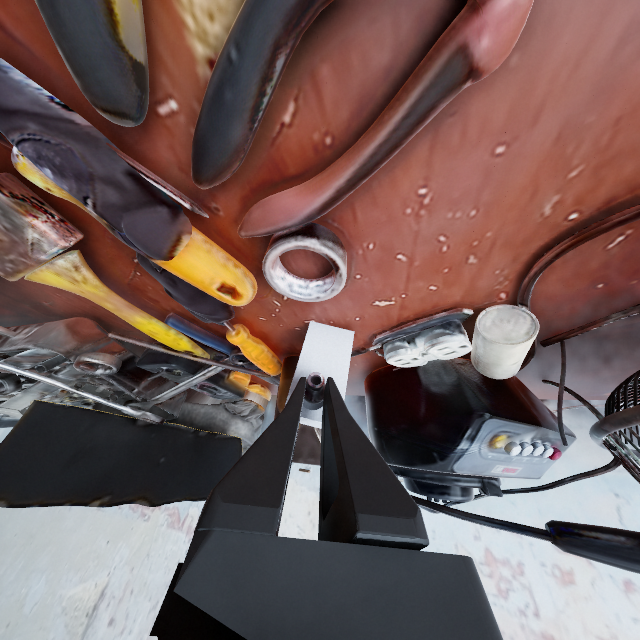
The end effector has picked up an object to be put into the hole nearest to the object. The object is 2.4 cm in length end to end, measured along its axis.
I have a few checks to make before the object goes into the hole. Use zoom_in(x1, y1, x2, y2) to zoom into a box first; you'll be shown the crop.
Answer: zoom_in(270, 350, 370, 450)
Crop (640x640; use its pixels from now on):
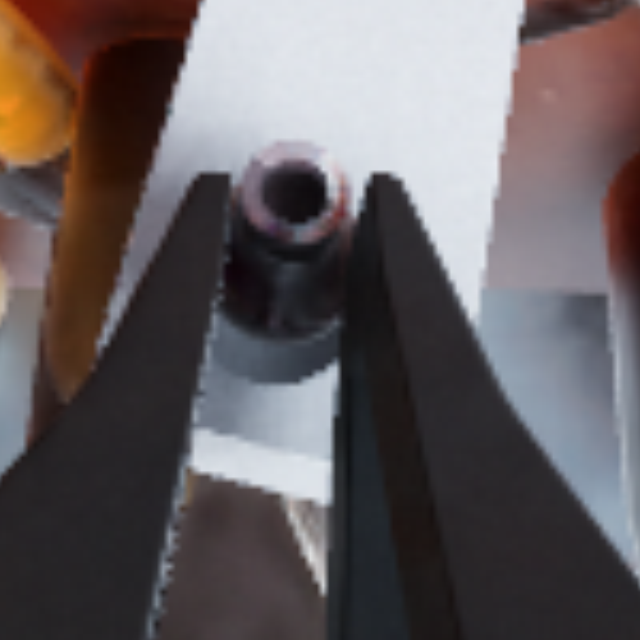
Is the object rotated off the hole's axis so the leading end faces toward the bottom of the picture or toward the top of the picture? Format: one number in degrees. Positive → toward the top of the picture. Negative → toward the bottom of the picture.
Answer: -2.0
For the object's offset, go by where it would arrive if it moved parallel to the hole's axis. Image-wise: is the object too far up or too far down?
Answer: Too far up
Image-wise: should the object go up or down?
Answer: Down
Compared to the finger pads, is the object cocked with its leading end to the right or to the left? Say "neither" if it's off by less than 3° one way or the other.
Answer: neither
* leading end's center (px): [280, 272]
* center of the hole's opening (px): [272, 296]
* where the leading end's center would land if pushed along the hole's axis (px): [278, 280]
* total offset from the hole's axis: 1.8 mm
